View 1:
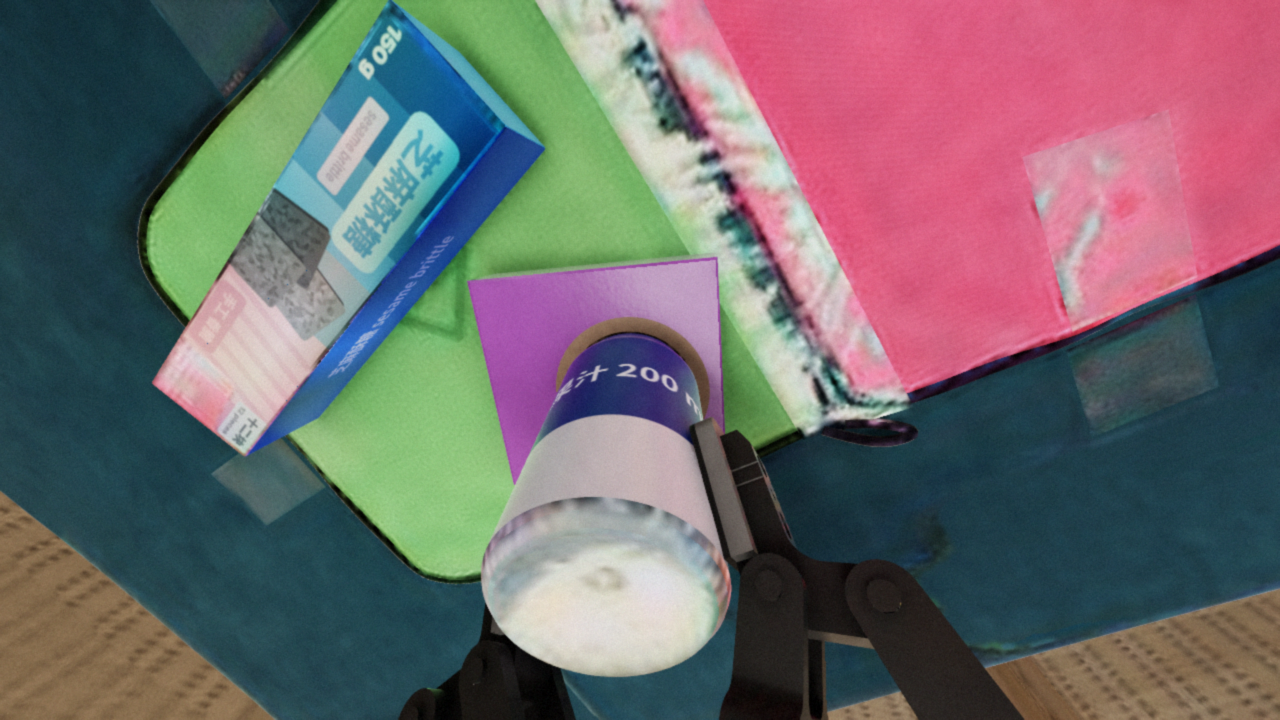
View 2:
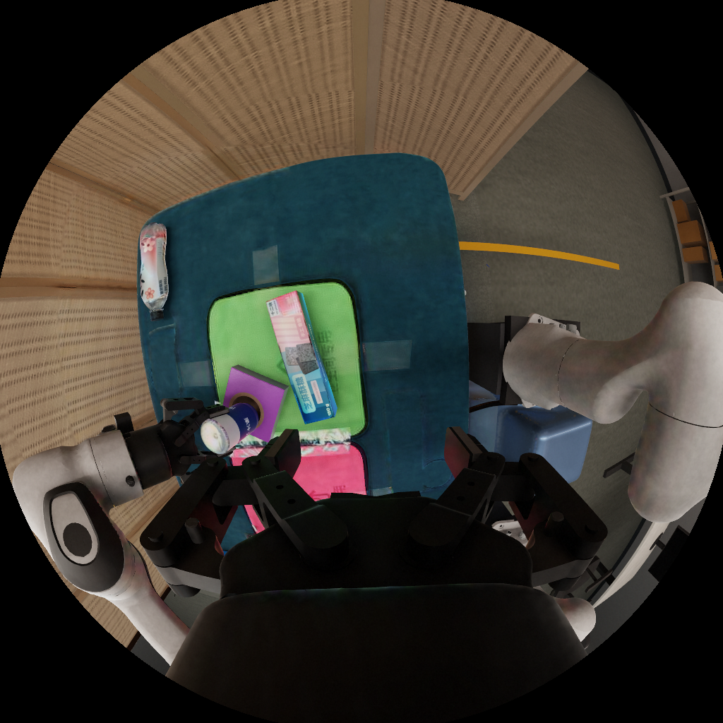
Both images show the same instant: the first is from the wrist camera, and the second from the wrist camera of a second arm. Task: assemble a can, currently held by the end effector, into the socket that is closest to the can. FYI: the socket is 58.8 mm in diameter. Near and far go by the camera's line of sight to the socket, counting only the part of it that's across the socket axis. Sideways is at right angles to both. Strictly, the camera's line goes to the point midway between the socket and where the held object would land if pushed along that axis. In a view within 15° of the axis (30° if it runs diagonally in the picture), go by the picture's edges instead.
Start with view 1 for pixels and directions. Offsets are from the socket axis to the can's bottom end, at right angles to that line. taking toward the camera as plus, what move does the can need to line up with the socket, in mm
-7.8 mm
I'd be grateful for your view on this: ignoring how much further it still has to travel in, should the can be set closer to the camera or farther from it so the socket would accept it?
farther
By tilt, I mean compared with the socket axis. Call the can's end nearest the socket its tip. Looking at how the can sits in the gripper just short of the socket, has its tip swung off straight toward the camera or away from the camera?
Its tip has swung 5.8° toward the camera.
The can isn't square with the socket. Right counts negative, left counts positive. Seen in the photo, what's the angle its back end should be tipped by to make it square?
5.3°
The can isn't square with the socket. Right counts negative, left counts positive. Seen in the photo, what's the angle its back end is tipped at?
-5.3°
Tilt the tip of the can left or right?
Right
